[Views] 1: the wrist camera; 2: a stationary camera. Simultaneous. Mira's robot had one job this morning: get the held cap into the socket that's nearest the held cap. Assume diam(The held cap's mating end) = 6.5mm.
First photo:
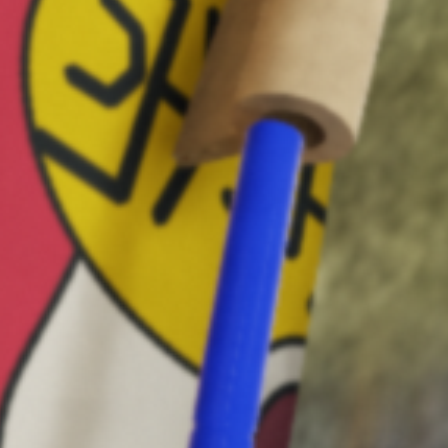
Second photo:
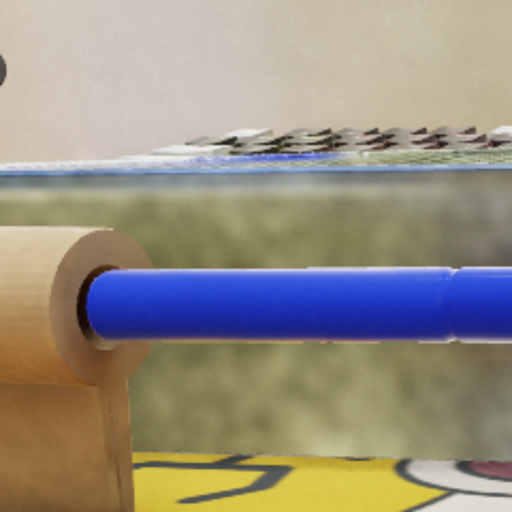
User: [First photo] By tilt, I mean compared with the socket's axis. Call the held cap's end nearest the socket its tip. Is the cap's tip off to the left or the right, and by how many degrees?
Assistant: The left, 5°
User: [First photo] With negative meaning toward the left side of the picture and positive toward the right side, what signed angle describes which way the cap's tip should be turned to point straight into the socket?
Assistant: +5°
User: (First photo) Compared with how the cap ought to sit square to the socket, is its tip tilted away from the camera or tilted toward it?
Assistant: Toward it
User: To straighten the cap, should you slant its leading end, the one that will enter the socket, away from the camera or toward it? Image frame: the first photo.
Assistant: away
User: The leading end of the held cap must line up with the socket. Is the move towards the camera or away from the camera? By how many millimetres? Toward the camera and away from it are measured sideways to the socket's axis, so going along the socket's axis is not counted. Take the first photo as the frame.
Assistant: Away, 2 mm
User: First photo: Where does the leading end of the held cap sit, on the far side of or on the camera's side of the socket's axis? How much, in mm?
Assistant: Camera's side, 2 mm
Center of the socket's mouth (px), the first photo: (291,130)
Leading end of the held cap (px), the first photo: (275,133)
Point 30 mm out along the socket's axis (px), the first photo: (225,374)
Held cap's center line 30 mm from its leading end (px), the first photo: (228,395)
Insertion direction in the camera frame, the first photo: [0.20, -0.87, 0.45]
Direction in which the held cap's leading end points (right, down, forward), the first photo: [0.13, -0.91, 0.39]
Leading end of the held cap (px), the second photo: (107,306)
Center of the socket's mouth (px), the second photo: (107,307)
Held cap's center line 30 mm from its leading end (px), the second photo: (415,304)
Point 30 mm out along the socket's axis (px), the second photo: (392,314)
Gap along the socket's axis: 2 mm
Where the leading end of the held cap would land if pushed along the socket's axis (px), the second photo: (86,305)
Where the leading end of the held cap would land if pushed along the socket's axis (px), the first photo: (279,116)
